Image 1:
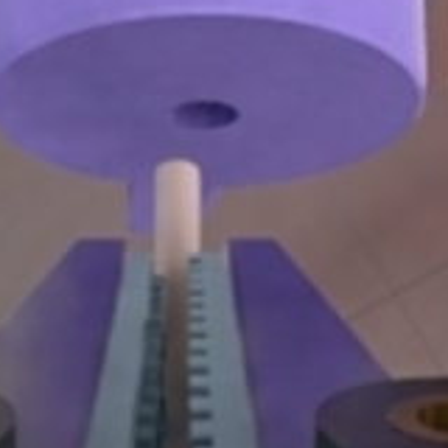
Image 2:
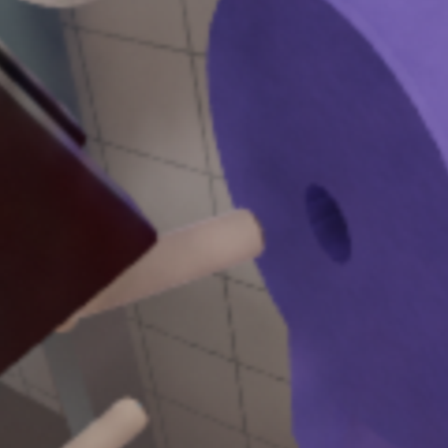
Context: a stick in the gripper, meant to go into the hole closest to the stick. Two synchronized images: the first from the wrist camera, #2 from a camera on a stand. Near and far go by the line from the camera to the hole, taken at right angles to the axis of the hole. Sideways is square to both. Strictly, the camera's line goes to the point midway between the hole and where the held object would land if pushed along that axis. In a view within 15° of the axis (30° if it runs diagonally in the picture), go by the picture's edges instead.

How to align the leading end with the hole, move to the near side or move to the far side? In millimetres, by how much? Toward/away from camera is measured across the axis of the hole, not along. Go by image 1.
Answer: 0.0 mm
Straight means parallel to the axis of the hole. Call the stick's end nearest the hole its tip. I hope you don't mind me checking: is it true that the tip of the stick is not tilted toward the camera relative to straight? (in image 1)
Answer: Yes
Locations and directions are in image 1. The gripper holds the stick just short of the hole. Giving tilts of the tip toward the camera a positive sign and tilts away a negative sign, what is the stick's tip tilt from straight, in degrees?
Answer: -5°
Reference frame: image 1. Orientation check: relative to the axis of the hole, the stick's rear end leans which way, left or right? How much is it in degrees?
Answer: 0°
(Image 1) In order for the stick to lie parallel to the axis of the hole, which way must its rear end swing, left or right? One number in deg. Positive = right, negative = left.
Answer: 0
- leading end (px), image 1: (177, 166)
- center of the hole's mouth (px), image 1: (204, 115)
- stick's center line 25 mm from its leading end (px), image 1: (178, 416)
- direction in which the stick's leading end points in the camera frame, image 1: [-0.01, -0.98, 0.22]
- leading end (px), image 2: (255, 230)
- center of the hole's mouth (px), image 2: (327, 223)
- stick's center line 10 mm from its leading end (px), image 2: (139, 270)
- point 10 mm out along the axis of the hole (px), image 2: (215, 272)
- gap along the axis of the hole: 5.1 mm
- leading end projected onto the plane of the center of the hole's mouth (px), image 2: (310, 206)
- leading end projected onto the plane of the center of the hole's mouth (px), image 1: (177, 115)
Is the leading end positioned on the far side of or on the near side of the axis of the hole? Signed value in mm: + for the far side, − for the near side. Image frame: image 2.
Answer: 1.9
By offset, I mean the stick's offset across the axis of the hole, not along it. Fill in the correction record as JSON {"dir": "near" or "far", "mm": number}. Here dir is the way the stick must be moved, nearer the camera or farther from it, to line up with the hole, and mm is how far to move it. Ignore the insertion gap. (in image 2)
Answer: {"dir": "near", "mm": 1.9}
